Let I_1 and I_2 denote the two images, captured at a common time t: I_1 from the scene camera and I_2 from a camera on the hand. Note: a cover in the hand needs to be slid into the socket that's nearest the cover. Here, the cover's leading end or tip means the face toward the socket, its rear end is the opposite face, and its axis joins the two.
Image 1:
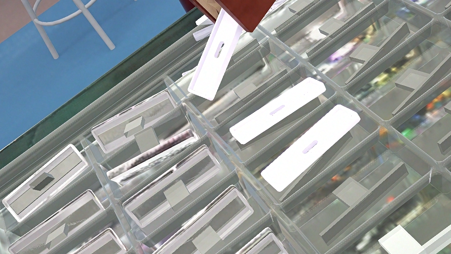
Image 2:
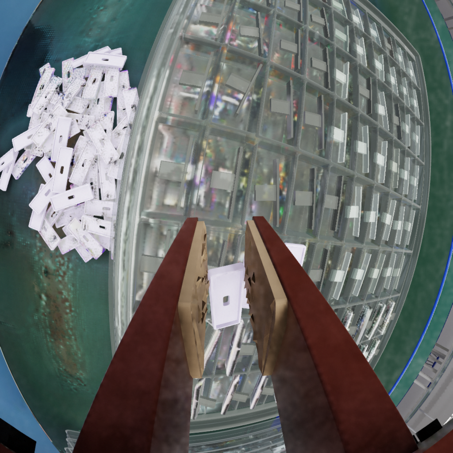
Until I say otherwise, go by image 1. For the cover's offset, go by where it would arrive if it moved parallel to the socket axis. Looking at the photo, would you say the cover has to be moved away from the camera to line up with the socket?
Yes

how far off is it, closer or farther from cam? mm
closer, 2 mm

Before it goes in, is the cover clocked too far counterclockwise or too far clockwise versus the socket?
counterclockwise

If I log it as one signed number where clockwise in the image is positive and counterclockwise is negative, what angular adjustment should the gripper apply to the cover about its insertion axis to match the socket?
18°

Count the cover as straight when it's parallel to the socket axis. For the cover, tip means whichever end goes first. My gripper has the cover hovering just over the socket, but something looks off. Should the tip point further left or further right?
Further left.

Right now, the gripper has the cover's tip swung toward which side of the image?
Right

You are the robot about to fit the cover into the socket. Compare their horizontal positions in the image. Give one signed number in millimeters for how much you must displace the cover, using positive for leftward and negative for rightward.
-1 mm

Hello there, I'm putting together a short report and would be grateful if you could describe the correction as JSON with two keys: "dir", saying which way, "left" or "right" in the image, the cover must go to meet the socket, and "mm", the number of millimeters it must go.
{"dir": "right", "mm": 1}

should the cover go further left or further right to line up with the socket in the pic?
further right

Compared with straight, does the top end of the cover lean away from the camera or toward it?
toward
